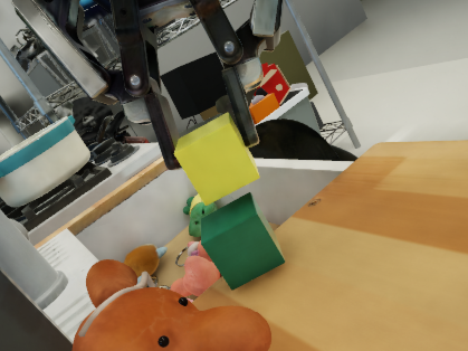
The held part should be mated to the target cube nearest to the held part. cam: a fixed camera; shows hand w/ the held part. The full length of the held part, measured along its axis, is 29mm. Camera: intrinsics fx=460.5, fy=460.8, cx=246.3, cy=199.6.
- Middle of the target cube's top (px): (226,216)
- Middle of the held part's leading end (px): (231,182)
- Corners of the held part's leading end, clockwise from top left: (206,186), (255,161), (260,178), (205,206)
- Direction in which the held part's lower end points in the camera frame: [0.46, 0.82, 0.34]
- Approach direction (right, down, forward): [0.48, 0.80, 0.36]
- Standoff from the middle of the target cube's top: 8.3 mm
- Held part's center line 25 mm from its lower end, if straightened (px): (206,140)
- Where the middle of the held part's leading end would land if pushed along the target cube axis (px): (239,196)
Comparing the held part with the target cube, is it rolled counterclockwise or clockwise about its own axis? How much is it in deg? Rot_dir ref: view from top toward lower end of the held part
Clockwise, 1°
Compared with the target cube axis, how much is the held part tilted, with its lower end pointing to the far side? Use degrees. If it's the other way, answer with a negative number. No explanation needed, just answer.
-1
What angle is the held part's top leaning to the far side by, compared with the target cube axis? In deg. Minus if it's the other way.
1
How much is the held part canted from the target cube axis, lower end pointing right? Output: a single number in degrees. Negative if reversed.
-1
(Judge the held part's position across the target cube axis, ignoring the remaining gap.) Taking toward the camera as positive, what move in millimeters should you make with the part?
14.0 mm
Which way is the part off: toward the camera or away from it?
Away from the camera, 14.0 mm.
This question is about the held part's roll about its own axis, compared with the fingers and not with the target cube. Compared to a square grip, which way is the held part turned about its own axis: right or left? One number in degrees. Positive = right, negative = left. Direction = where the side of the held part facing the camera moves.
2
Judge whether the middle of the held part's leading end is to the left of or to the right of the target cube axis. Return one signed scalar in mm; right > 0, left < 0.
10.5
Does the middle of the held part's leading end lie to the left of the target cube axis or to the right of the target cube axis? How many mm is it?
Right, 10.5 mm
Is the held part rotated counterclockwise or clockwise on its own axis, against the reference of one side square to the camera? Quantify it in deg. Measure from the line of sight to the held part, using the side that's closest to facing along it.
Clockwise, 7°
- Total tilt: 1°
